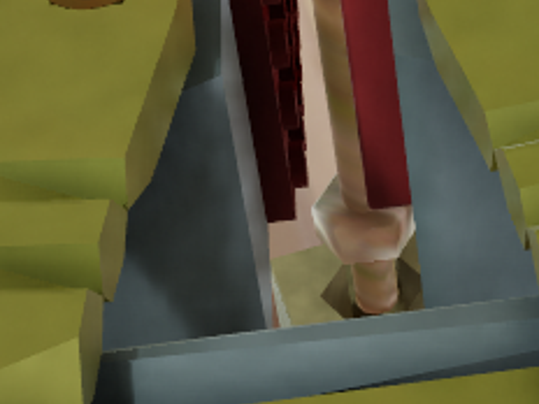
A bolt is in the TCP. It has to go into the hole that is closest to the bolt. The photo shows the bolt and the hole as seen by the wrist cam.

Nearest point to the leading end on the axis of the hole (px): [371, 278]
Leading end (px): [377, 298]
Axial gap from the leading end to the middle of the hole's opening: 1 mm
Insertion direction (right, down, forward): [0.09, 0.85, 0.52]

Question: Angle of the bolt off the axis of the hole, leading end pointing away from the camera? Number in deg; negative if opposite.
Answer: +6

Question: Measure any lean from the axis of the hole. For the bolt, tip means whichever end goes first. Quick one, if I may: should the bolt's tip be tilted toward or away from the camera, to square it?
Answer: Toward

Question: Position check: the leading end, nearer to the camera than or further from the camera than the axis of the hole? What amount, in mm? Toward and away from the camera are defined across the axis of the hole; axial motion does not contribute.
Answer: 3 mm nearer

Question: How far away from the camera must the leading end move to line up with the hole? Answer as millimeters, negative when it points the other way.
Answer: +3

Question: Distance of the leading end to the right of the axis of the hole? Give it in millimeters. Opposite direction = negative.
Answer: 0
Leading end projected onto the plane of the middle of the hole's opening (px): [379, 308]
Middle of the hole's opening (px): [373, 288]
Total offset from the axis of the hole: 3 mm
